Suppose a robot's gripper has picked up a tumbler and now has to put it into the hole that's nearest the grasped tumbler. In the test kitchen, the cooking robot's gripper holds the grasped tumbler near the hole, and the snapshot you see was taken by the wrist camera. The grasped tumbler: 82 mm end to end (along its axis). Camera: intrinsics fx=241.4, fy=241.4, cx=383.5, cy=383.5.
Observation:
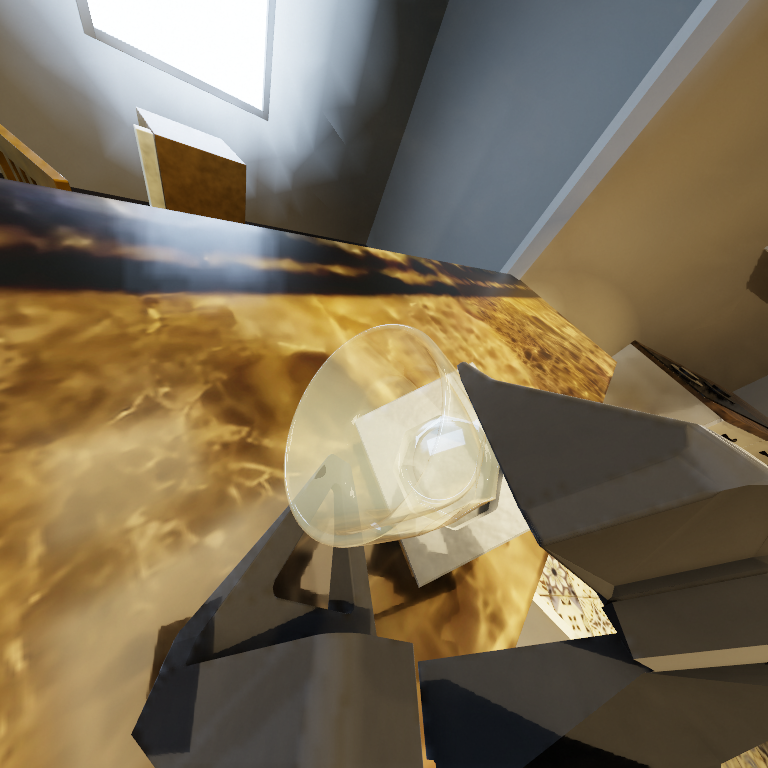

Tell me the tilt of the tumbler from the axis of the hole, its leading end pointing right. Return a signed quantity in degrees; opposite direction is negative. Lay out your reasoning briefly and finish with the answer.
Leading end at (448, 460)
50 mm back along its center line: (399, 437)
If it were straight, that would be at (451, 436)
The difference has a component of 52.9 px left
At about 2.35 px/mm, that's 52.9 / 2.35 = 22.5 mm
Its tail end leans asin(22.5 / 50) = 27° that way, so its leading end points right
Answer: +27

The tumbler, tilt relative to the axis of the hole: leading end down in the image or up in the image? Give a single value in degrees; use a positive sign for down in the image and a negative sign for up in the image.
+3
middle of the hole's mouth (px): (446, 466)
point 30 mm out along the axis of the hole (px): (447, 457)
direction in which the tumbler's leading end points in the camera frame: [0.62, 0.41, 0.67]
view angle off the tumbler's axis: 27°
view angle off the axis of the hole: 10°

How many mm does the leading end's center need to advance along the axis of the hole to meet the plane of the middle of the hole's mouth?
Unclear from nearly end-on: about 14 to 32 mm. A side view would help.
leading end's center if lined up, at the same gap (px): (447, 460)
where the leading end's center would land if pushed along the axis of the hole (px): (447, 466)
